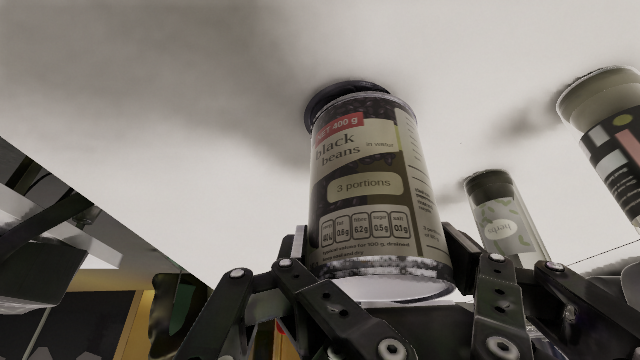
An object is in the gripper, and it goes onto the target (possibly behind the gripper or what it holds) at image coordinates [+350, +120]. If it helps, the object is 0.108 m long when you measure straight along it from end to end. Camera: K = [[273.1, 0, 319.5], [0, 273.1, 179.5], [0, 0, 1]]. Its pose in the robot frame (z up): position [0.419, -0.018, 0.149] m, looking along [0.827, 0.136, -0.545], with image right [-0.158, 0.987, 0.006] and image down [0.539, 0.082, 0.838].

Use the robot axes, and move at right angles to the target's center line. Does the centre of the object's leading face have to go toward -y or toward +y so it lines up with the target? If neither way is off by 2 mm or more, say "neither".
-y

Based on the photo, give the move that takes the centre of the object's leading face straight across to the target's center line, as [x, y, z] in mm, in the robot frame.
[-2.3, -8.9, 0.0]

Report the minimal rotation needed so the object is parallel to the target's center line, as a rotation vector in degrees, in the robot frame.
[-1, 0, 0]

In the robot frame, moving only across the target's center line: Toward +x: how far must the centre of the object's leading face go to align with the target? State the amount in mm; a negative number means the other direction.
-2.3

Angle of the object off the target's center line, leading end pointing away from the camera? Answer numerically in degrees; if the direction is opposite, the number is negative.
1

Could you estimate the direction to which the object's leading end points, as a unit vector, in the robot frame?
[0.01, 0.02, -1.00]

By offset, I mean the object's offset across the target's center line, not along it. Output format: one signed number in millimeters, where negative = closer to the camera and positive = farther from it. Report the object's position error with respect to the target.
5.2

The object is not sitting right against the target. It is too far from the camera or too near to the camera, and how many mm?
Too far from the camera, by 5.2 mm.

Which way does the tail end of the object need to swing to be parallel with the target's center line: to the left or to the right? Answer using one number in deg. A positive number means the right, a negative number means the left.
1
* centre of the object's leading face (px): (362, 133)
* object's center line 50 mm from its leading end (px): (368, 193)
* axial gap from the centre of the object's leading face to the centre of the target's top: 9.3 mm
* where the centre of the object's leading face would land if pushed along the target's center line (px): (361, 124)
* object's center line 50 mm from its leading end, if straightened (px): (369, 194)
